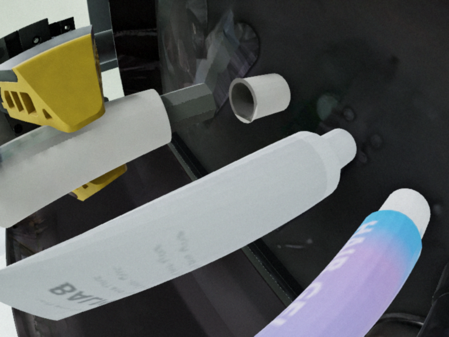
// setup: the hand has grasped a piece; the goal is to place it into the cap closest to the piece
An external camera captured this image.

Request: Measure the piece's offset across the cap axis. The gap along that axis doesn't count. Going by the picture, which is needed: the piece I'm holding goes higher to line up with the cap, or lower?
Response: lower

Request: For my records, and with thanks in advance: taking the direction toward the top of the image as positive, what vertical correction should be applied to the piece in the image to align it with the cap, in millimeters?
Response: -4.8 mm

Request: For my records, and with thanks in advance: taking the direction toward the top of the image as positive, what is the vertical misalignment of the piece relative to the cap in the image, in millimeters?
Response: +4.8 mm
